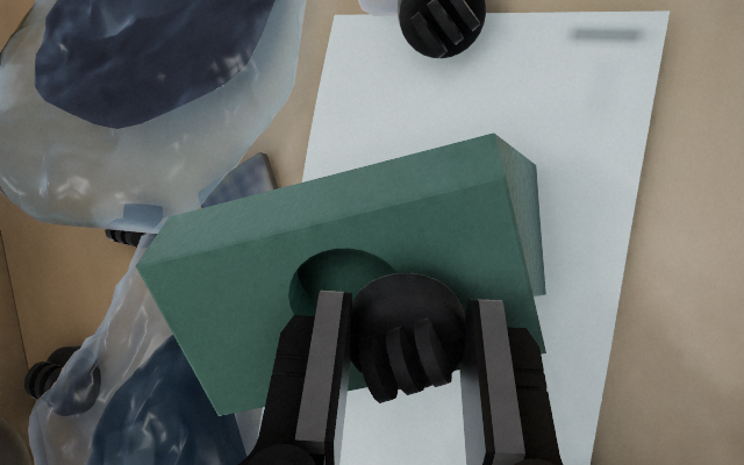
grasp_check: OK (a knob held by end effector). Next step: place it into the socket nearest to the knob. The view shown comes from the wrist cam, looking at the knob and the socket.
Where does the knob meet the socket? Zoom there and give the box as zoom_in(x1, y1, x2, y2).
zoom_in(160, 50, 570, 460)
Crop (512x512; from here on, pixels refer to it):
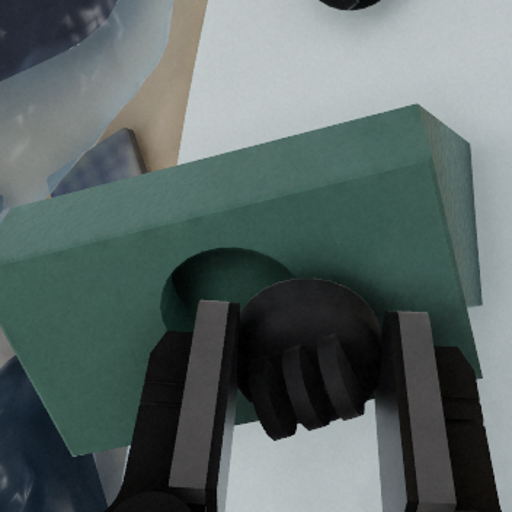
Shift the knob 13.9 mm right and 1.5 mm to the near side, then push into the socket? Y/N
No. That move goes the wrong way. Move the knob 13.9 mm left and 1.5 mm to the near side. Then slide it straight in.
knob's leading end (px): [307, 337]
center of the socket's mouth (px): [234, 311]
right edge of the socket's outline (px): [308, 318]
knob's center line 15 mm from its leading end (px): [306, 391]
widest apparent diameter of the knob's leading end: 147 px
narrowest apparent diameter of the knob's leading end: 117 px
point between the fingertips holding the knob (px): [309, 370]
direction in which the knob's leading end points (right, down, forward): [0.05, -0.50, 0.87]
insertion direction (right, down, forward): [0.06, -0.49, 0.87]
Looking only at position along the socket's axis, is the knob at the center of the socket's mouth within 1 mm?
no
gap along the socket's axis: 4.1 mm
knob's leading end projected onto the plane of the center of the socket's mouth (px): [307, 324]
